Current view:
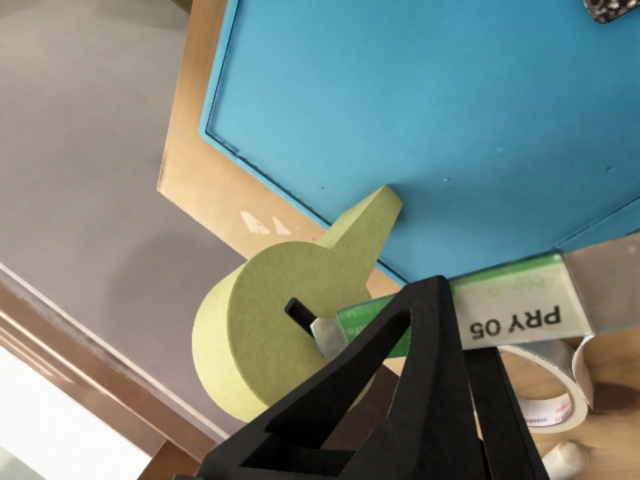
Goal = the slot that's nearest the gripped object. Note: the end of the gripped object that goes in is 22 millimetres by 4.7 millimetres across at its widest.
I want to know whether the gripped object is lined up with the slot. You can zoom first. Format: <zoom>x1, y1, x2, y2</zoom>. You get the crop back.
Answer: <zoom>250, 270, 410, 430</zoom>
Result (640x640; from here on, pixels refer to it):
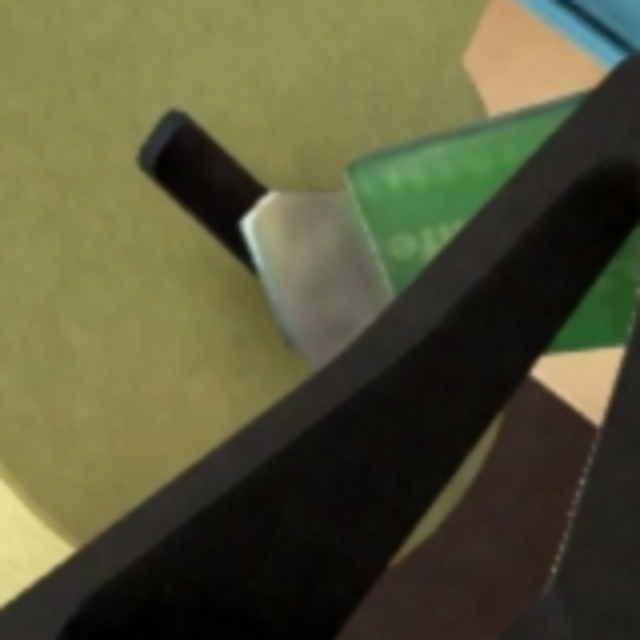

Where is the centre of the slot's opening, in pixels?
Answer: (249, 220)

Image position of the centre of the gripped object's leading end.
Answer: (262, 290)

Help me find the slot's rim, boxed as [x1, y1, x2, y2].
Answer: [153, 125, 335, 312]

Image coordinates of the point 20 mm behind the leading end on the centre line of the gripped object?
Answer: (402, 264)

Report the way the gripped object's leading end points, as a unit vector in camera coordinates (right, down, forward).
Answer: [-0.66, 0.28, 0.70]

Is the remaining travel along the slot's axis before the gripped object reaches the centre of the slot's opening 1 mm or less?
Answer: No

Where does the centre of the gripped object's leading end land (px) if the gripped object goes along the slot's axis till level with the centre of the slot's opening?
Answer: (234, 299)

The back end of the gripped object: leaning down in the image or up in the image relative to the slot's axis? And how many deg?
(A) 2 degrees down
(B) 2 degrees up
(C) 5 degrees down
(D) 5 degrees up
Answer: C

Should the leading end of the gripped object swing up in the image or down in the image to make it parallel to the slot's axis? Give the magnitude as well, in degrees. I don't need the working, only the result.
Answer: Down, 5 degrees

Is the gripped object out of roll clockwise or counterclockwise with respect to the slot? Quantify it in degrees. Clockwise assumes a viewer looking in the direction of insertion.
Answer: Clockwise, 22 degrees

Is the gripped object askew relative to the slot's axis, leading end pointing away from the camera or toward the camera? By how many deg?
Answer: Toward, 7 degrees

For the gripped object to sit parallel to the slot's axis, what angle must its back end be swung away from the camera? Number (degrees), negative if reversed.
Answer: -7

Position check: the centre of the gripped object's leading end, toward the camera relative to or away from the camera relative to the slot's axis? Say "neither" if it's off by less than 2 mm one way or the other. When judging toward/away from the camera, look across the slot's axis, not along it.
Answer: Toward
